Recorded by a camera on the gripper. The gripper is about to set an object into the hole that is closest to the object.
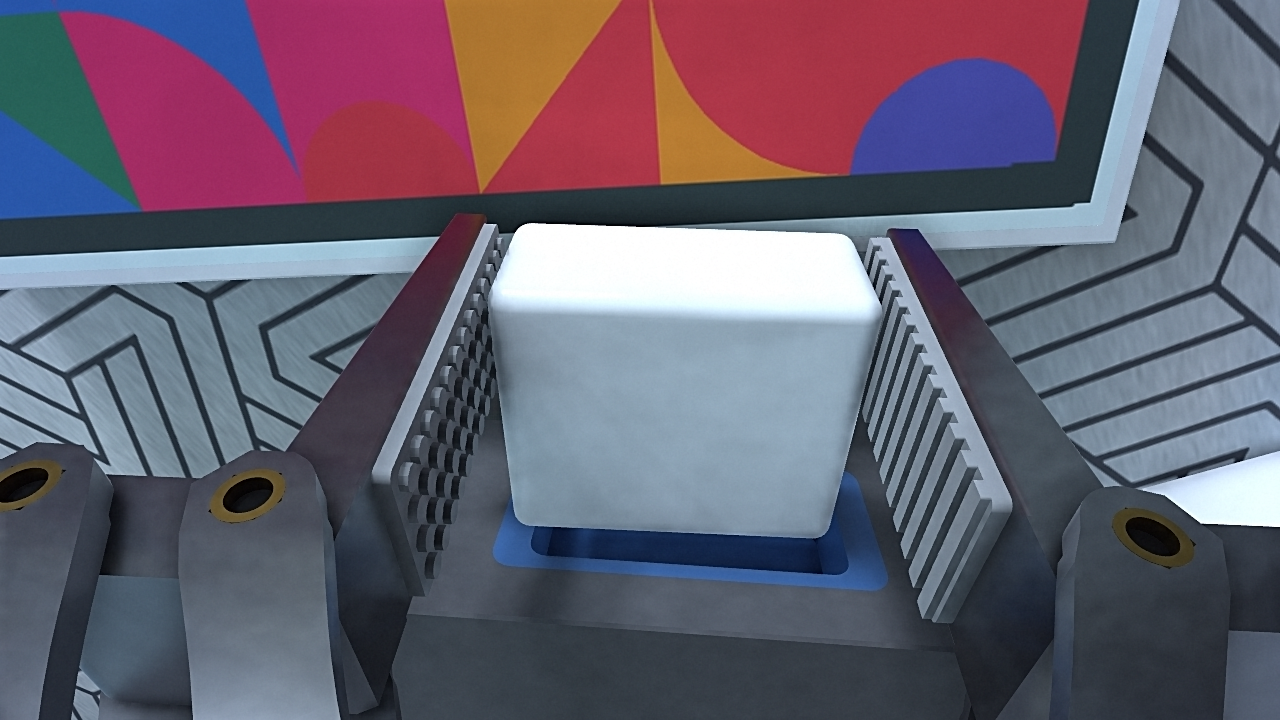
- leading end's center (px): (670, 487)
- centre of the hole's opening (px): (688, 512)
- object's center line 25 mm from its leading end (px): (676, 387)
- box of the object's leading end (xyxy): [515, 439, 826, 544]
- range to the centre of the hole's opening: 14.9 cm
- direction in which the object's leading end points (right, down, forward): [-0.02, 0.81, 0.58]
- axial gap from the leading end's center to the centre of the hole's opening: 8.2 mm
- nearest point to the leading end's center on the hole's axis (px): (691, 481)
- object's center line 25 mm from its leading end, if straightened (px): (677, 378)
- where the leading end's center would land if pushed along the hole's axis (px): (668, 519)
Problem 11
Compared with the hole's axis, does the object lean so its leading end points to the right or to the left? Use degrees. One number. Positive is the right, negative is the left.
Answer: 0
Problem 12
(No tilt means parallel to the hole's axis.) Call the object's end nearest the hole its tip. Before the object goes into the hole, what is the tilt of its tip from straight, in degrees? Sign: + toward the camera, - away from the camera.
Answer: -6°
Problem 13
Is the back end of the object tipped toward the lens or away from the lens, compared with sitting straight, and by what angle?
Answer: Toward the lens, 6°
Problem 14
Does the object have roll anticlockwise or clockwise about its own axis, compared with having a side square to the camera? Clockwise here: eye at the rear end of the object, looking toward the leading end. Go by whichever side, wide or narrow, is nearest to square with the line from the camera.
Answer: anticlockwise
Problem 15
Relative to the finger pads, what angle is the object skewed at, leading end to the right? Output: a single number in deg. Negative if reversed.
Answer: 0
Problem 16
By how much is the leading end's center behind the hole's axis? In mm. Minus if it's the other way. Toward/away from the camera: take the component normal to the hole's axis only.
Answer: -2.4
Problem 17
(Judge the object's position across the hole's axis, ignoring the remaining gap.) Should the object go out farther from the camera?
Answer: Yes
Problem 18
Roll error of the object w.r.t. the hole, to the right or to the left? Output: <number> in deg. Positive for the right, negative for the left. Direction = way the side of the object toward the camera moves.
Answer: 1
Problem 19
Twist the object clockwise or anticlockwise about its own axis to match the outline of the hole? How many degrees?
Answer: 1° clockwise
